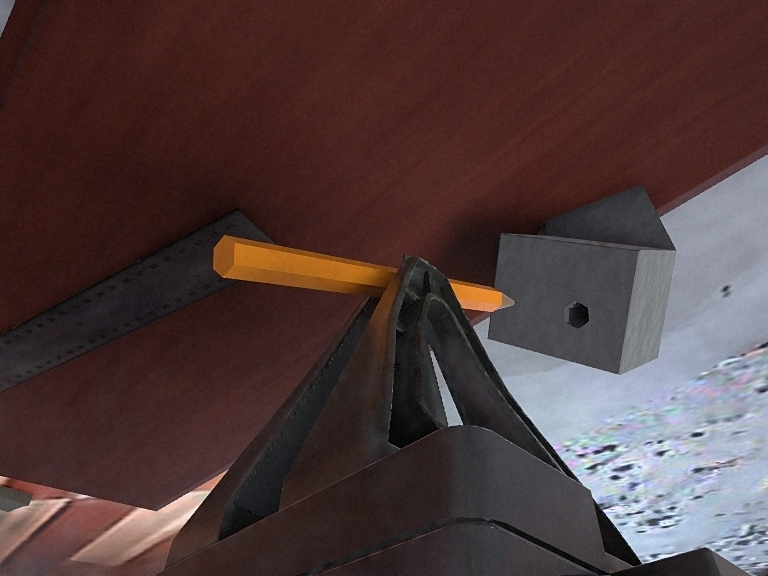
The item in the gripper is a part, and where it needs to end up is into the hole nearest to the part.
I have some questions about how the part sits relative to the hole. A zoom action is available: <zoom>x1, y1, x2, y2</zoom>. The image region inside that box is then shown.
<zoom>460, 210, 620, 370</zoom>
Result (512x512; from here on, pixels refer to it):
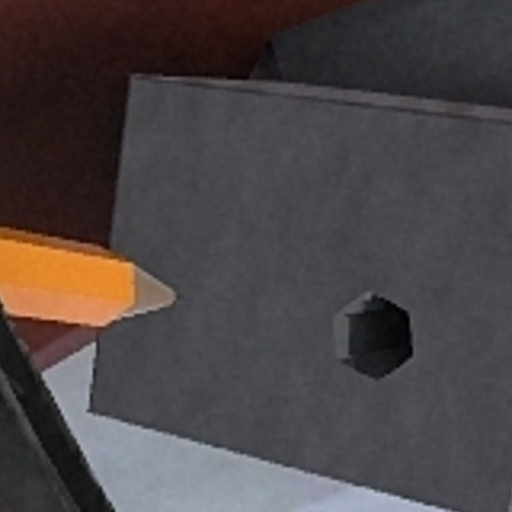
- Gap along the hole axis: 29 mm
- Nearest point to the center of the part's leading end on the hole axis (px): (253, 359)
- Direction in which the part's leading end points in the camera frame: [0.66, 0.10, 0.75]
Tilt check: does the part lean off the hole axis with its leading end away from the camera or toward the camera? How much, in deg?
Away, 2.8°
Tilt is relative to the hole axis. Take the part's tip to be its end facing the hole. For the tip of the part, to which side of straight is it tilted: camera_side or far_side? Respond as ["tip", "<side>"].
["tip", "far_side"]
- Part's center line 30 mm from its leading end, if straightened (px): (22, 322)
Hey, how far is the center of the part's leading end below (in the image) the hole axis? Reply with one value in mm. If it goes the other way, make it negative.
-7
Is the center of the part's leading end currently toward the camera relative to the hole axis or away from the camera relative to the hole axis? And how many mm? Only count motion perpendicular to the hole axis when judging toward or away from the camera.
Away, 6 mm
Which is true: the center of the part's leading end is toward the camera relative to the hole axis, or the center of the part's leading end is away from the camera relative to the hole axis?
Away
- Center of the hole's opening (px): (372, 336)
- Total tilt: 8.5°
